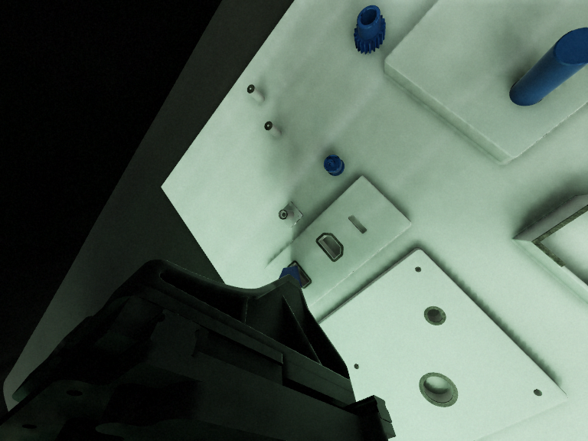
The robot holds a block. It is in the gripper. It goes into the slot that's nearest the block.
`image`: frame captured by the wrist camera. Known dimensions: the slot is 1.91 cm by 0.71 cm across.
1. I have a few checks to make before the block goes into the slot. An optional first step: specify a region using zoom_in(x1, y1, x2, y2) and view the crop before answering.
zoom_in(250, 210, 350, 310)
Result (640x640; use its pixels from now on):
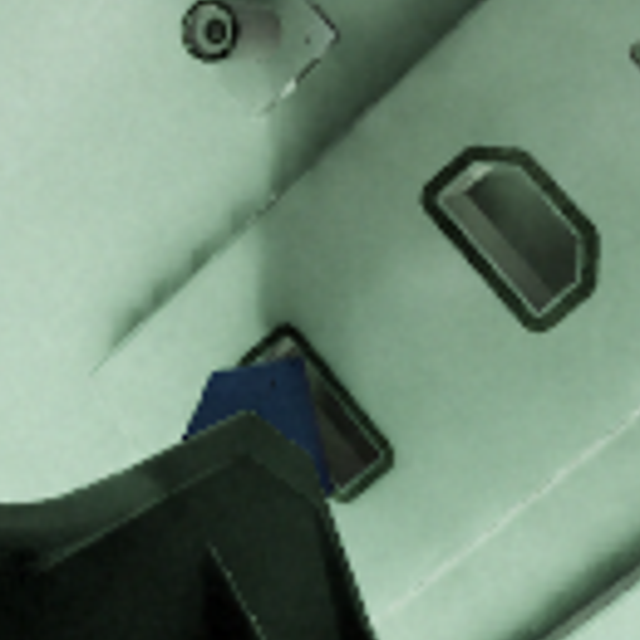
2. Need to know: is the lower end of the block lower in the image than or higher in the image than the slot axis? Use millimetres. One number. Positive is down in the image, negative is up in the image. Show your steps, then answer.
Leading end at (294, 425), slot at (312, 412)
Gap along the axis ≈ 1.3 mm
Pushed straight in, it lands at (298, 423)
Its miss has a component of 12.4 px down in the image
Scale that way ≈ 7.55 px/mm
Offset = 12.4 / 7.55 = 1.6 mm
Answer: 1.6
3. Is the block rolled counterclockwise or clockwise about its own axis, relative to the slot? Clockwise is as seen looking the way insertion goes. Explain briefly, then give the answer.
Across its leading end, its midline runs from (279, 357) to (310, 494)
Matched to the slot, that would run from (249, 371) to (340, 481)
So it's rolled about 30° clockwise
Answer: clockwise
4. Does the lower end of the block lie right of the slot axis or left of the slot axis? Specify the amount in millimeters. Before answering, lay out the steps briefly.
Leading end at (294, 425), slot at (312, 412)
Gap along the axis ≈ 1.3 mm
Pushed straight in, it lands at (298, 423)
Its miss has a component of 14.6 px left
Scale that way ≈ 7.11 px/mm
Offset = 14.6 / 7.11 = 2.1 mm
Answer: left, 2.1 mm
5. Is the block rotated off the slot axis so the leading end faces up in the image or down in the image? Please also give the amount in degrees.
up, 2°
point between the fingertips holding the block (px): (232, 460)
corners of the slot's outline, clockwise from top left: (249, 372), (285, 339), (378, 455), (340, 487)
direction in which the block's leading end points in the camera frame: [0.34, -0.04, 0.94]
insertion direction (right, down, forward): [0.38, 0.00, 0.92]
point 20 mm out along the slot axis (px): (251, 450)
